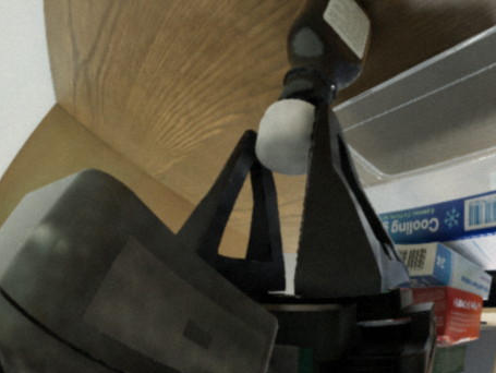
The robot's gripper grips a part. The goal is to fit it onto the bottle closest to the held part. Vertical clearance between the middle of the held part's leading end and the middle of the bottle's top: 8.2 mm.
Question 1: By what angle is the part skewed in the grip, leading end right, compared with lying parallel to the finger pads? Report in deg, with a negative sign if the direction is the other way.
-1

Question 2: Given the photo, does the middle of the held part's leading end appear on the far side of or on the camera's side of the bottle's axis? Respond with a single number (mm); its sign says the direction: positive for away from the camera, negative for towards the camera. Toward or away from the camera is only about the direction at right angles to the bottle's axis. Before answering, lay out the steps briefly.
Leading end at [294, 122], bottle at [300, 109]
Gap along the axis ≈ 8.2 mm
Pushed straight on, it lands at [299, 110]
Its miss has a component of 1.1 px away from the camera
Scale that way ≈ 1.3 px/mm
Offset = 1.1 / 1.3 = 0.8 mm
So: 0.8

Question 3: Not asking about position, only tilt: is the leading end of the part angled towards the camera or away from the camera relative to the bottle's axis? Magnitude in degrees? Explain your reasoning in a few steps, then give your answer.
Leading end at [294, 122]
20 mm back along its center line: [289, 154]
If it were straight, that would be at [279, 156]
The difference has a component of 4.1 px towards the camera
At about 1.16 px/mm, that's 4.1 / 1.16 = 3.5 mm
Its tail end leans asin(3.5 / 20) = 10° that way, so its leading end points away from the camera
So: 10° away

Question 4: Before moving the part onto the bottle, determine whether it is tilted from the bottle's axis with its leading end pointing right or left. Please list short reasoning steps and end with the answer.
Leading end at [294, 122]
20 mm back along its center line: [289, 154]
If it were straight, that would be at [279, 156]
The difference has a component of 8.1 px right
At about 2.33 px/mm, that's 8.1 / 2.33 = 3.5 mm
Its tail end leans asin(3.5 / 20) = 10° that way, so its leading end points left
So: Left
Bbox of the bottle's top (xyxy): [277, 91, 324, 125]
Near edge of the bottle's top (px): [307, 93]
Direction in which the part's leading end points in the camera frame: [0.14, -0.71, 0.69]
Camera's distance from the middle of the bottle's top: 14.1 cm
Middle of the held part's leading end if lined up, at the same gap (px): [295, 121]
